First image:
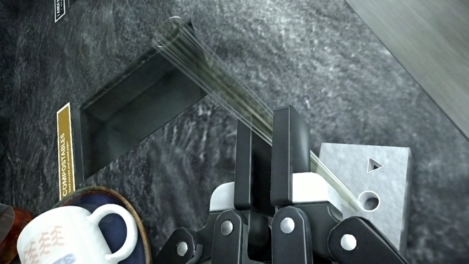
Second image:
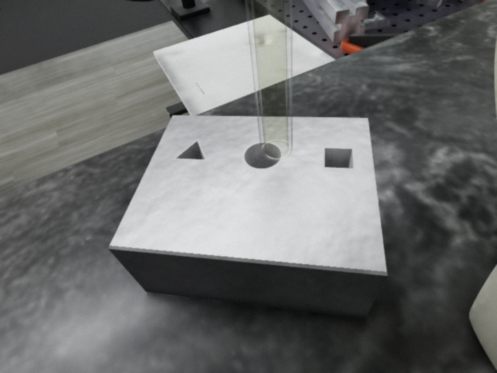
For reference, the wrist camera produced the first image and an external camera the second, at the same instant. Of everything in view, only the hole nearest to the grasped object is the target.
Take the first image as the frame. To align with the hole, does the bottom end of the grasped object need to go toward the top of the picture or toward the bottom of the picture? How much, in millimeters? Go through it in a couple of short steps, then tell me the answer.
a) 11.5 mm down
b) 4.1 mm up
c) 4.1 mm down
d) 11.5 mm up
Bottom at [354, 205], hole at [368, 201]
Gap along the axis ≈ 9.7 mm
Pushed straight in, it lands at [357, 208]
Its miss has a component of 5.6 px toward the bottom of the picture
Scale that way ≈ 1.38 px/mm
Offset = 5.6 / 1.38 = 4.1 mm
Answer: b

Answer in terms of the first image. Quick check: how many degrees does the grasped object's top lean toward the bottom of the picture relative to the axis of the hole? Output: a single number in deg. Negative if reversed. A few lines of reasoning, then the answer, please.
Bottom at [354, 205]
50 mm back along its center line: [334, 187]
If it were straight, that would be at [335, 187]
The difference has a component of 0.1 px toward the top of the picture
At about 1.63 px/mm, that's 0.1 / 1.63 = 0.1 mm
Its top leans asin(0.1 / 50) = 0° that way
Answer: 0
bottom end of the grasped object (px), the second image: [276, 149]
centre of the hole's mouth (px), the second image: [262, 155]
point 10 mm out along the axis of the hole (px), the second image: [260, 134]
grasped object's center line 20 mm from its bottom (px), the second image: [273, 98]
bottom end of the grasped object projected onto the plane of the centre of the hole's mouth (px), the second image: [277, 169]

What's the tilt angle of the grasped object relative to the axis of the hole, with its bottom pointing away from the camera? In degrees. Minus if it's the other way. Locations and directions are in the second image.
0

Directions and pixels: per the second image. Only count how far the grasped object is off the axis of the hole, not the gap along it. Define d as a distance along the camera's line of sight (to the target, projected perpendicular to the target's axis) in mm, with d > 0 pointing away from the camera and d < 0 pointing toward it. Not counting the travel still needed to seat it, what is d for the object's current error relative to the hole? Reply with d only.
-8.0

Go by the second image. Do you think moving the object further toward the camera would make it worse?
Yes
